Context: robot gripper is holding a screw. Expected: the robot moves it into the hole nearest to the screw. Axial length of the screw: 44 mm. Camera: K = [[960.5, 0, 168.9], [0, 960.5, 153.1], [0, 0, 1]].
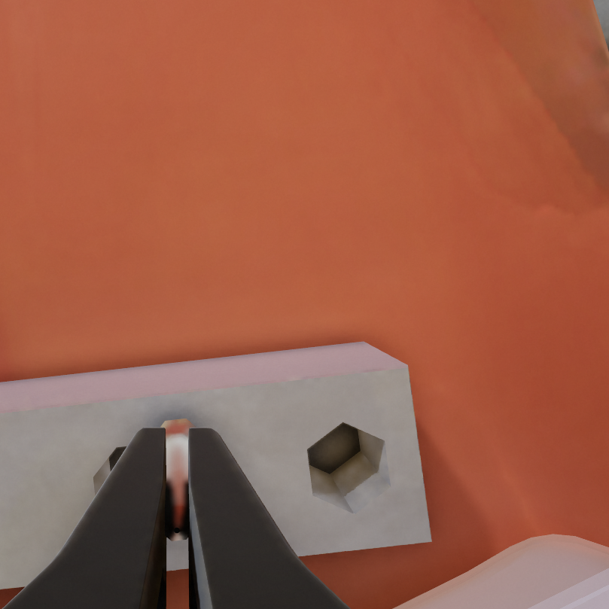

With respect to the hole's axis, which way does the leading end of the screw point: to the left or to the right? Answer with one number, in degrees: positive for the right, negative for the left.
0
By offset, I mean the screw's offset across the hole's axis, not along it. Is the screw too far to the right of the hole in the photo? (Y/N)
Y
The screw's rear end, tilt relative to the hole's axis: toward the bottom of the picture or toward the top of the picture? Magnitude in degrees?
0 degrees
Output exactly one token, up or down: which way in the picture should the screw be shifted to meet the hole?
down
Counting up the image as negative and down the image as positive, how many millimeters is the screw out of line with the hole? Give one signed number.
-7.2 mm
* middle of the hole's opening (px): x=139, y=491
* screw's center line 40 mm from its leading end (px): x=177, y=519
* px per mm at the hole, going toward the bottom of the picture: 7.0
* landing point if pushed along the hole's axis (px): x=178, y=441
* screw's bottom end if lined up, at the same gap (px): x=139, y=494
